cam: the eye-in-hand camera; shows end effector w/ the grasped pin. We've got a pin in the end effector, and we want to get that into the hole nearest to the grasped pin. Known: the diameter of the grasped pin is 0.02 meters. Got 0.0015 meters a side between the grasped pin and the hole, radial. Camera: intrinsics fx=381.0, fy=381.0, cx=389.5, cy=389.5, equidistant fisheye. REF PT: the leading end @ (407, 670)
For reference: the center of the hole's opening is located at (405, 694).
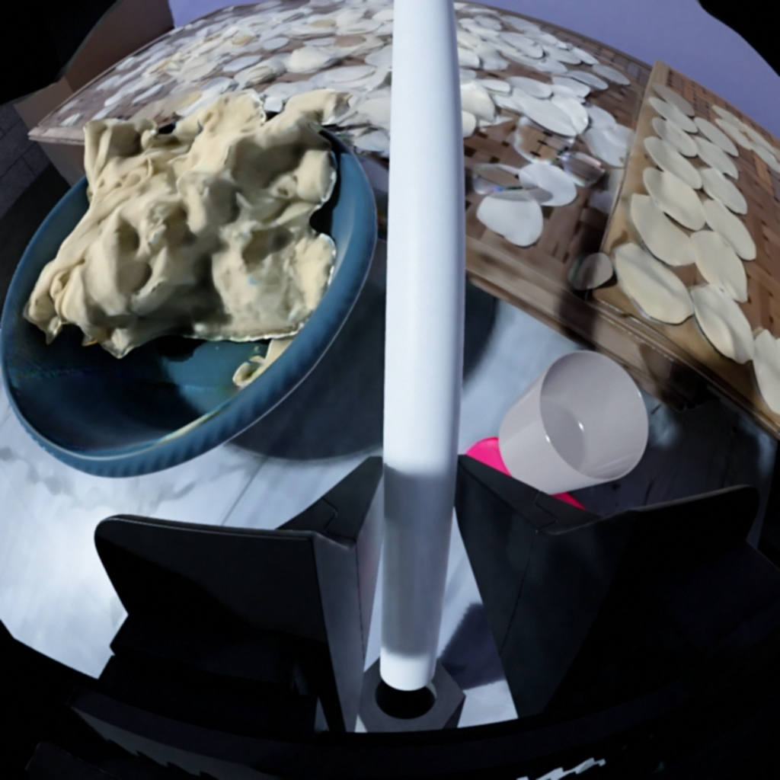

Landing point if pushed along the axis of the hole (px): (406, 682)
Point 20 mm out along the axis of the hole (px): (406, 667)
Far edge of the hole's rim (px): (406, 671)
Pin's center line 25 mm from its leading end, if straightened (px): (409, 631)
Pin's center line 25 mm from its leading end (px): (410, 626)
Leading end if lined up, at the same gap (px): (406, 683)
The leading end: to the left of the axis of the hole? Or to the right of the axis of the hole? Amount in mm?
0.3 mm right
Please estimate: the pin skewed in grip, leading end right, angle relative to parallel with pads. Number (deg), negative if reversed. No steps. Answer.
-1
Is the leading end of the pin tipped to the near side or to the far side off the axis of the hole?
Near side
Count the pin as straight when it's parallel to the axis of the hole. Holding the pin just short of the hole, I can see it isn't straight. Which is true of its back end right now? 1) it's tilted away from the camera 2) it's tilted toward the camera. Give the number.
1
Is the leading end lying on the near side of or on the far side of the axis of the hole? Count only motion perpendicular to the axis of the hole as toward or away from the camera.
Far side
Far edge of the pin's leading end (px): (408, 652)
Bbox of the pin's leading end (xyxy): [380, 652, 434, 690]
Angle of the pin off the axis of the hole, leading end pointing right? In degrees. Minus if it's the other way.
-1
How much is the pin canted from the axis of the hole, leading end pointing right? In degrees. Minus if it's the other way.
-1
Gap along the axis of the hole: 8.8 mm
